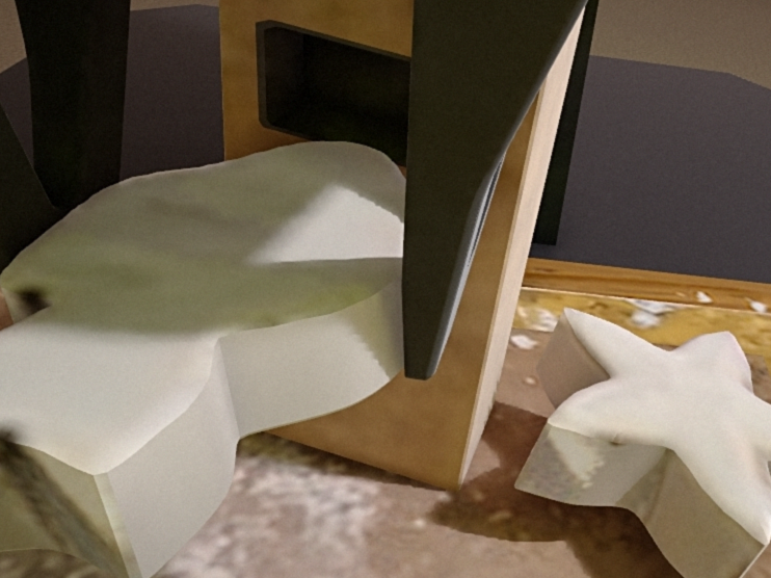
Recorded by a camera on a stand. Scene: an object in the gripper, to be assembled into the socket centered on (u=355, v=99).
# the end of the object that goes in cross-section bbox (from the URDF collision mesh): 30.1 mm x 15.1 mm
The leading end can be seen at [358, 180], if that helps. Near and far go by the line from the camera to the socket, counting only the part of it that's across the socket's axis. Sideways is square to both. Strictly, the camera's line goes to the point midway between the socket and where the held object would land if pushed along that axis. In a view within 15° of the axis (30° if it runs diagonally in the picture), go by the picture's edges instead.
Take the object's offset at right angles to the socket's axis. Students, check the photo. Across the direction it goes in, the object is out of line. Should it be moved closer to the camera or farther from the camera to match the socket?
Closer

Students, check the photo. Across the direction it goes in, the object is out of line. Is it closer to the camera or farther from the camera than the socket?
Farther

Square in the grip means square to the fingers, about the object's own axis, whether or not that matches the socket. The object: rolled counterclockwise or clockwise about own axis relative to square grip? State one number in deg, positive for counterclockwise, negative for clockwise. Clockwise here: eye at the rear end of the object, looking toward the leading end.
3

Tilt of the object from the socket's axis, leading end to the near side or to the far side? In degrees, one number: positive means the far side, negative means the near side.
3

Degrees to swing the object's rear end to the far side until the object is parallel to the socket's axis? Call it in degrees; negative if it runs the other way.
3

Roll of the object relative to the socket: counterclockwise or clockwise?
Counterclockwise

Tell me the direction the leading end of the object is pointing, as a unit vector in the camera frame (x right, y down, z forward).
[0.22, -0.48, 0.85]

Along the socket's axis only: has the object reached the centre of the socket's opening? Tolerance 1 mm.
Yes

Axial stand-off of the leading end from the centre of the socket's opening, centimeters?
0.1 cm

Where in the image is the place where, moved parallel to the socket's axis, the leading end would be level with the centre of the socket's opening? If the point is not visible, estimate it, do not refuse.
[360, 178]

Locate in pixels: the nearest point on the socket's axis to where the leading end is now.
[353, 101]
